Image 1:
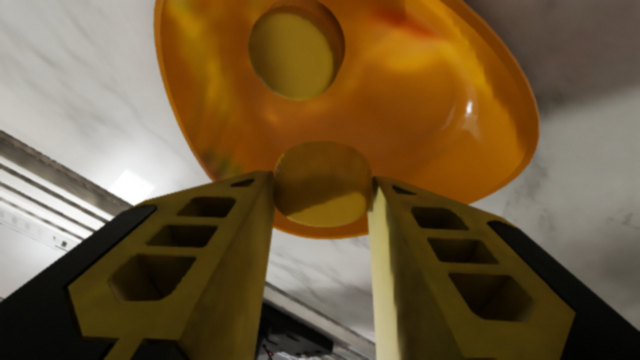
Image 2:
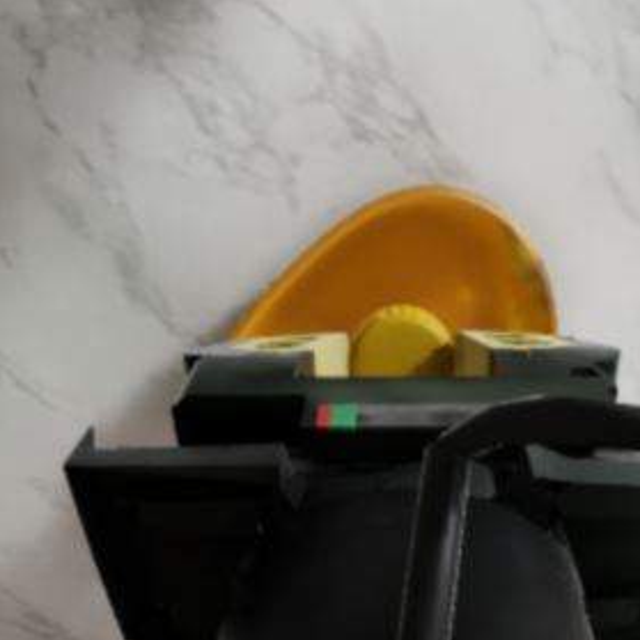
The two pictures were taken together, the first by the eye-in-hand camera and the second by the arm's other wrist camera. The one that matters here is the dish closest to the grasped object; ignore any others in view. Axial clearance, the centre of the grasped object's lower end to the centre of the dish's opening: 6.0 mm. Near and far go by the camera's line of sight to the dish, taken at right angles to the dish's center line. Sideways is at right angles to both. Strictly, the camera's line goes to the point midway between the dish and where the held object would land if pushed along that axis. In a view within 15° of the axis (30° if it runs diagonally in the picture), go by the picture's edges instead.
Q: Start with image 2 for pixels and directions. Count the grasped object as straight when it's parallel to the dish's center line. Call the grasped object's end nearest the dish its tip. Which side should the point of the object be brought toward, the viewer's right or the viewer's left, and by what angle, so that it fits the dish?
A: The viewer's left, 7°
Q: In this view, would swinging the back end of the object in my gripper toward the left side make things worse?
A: Yes
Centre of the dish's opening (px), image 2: (400, 373)
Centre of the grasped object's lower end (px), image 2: (401, 356)
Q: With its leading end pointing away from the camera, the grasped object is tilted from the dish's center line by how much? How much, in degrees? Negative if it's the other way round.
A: 12
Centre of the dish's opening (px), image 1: (325, 140)
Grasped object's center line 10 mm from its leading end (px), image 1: (322, 199)
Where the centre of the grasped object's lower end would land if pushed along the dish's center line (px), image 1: (327, 160)
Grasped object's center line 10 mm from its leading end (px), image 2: (401, 366)
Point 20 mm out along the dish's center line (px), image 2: (413, 404)
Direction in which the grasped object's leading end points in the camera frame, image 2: [0.02, -0.31, 0.95]
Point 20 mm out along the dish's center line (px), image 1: (310, 186)
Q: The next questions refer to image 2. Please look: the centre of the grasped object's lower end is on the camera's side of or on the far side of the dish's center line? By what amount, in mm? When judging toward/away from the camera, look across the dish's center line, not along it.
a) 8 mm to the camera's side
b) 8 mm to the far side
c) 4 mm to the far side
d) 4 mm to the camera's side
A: a
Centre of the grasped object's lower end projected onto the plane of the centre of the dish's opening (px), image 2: (397, 348)
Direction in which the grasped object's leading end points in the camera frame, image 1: [0.04, -0.81, 0.59]
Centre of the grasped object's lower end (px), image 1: (323, 173)
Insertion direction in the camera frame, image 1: [0.22, -0.69, 0.69]
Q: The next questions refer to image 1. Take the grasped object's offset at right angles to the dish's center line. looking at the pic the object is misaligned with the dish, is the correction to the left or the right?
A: to the left
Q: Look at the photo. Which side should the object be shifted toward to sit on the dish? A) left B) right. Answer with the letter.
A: A
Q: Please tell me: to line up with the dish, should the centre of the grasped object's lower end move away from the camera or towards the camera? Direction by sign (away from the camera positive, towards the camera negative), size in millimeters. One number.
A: -8
